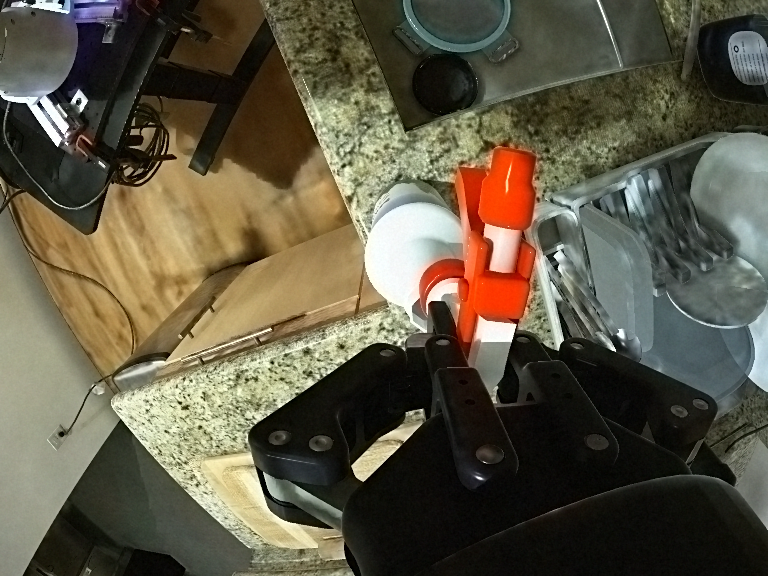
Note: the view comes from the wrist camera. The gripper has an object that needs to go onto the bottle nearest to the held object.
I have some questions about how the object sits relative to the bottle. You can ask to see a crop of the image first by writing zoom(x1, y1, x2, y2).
zoom(340, 190, 580, 430)
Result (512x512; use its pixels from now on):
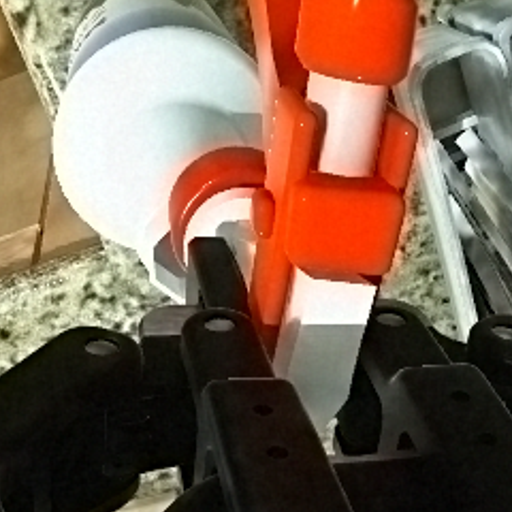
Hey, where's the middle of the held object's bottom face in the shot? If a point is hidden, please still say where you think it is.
(233, 208)
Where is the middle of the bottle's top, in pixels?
(197, 259)
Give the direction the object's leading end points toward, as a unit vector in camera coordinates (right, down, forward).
[0.01, -0.42, 0.91]
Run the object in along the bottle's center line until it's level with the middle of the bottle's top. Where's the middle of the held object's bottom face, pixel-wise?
(231, 200)
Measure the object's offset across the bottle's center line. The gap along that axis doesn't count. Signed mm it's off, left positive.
-12.5 mm
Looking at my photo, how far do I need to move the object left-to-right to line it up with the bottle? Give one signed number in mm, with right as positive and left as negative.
-12.5 mm
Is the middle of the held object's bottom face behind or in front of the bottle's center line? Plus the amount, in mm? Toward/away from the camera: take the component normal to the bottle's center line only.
13.7 mm in front
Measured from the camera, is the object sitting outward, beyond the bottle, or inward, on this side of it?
Inward
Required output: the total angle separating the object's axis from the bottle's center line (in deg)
1
